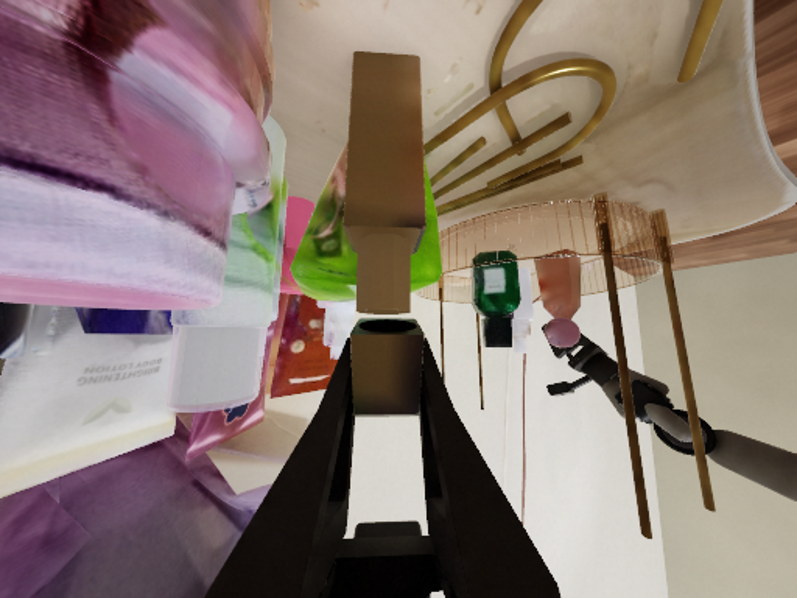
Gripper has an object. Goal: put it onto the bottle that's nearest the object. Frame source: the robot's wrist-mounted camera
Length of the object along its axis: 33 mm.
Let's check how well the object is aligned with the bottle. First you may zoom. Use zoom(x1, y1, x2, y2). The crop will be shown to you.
zoom(300, 280, 460, 440)
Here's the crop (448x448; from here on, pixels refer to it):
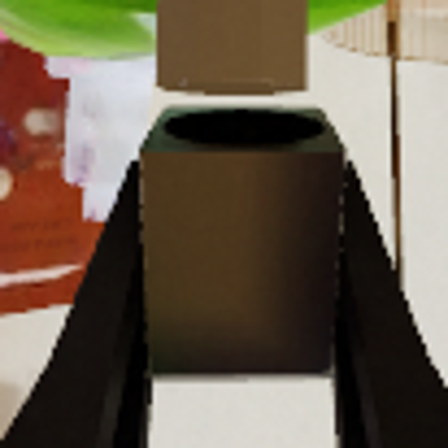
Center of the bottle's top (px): (233, 89)
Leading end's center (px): (243, 125)
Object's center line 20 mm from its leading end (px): (242, 250)
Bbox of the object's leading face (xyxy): [136, 104, 349, 152]
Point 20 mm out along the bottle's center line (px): (231, 226)
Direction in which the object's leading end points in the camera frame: [0.02, -0.99, -0.11]
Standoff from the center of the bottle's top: 5.2 mm
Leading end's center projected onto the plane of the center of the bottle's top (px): (244, 91)

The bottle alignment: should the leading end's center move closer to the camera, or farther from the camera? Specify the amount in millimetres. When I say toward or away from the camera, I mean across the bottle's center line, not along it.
Can't tell exactly from this view: probably between 25.0 mm closer and 1.0 mm farther. A closer look or another angle would help.

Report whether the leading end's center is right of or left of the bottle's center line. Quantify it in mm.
1.6 mm right

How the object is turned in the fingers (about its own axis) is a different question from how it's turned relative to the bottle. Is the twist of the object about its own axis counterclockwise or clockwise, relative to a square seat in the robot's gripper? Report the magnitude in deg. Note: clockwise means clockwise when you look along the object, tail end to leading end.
0°

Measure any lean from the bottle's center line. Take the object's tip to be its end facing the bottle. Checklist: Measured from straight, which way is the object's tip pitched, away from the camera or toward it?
The tip is pitched 16° toward the camera.
